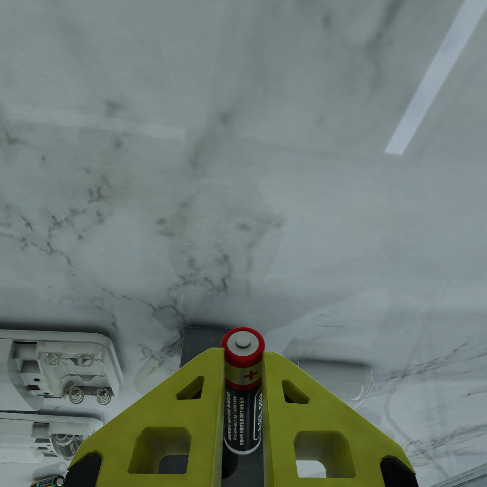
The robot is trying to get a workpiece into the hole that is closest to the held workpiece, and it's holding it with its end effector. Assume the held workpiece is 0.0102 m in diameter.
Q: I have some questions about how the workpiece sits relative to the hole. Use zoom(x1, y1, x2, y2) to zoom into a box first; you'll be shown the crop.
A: zoom(170, 337, 320, 487)
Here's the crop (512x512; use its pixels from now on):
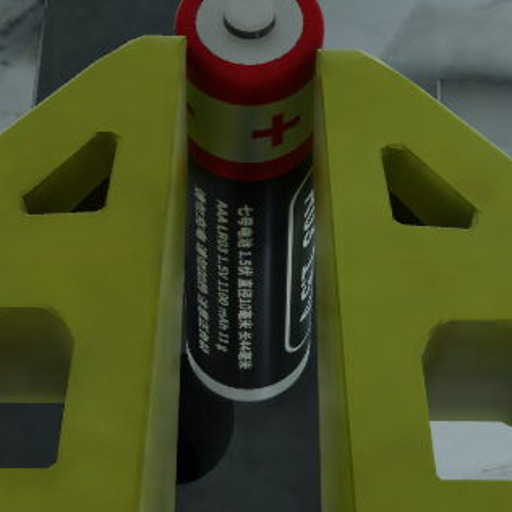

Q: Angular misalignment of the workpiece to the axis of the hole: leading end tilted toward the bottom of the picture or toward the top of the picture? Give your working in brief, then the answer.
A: Leading end at (248, 348)
30 mm back along its center line: (248, 137)
If it were straight, that would be at (311, 241)
The difference has a component of 107.3 px toward the top of the picture
At about 13.92 px/mm, that's 107.3 / 13.92 = 7.7 mm
Its rear end leans asin(7.7 / 30) = 15° that way, so its leading end points toward the bottom of the picture
Final answer: down

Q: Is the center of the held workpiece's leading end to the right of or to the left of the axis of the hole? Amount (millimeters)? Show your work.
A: Leading end at (248, 348), hole at (172, 417)
Gap along the axis ≈ 27.9 mm
Pushed straight in, it lands at (204, 420)
Its miss has a component of 32.7 px to the right
Scale that way ≈ 10.41 px/mm
Offset = 32.7 / 10.41 = 3.1 mm
Final answer: right, 3.1 mm

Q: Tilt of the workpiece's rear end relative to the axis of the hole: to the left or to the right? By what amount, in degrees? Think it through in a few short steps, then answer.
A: Leading end at (248, 348)
30 mm back along its center line: (248, 137)
If it were straight, that would be at (311, 241)
The difference has a component of 59.0 px to the left
At about 13.91 px/mm, that's 59.0 / 13.91 = 4.2 mm
Its rear end leans asin(4.2 / 30) = 8° that way, so its leading end points to the right
Final answer: left, 8°

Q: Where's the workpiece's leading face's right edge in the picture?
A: (309, 346)

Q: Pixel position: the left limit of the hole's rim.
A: (109, 415)

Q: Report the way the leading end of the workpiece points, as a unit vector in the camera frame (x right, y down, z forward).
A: [0.00, 0.75, 0.66]
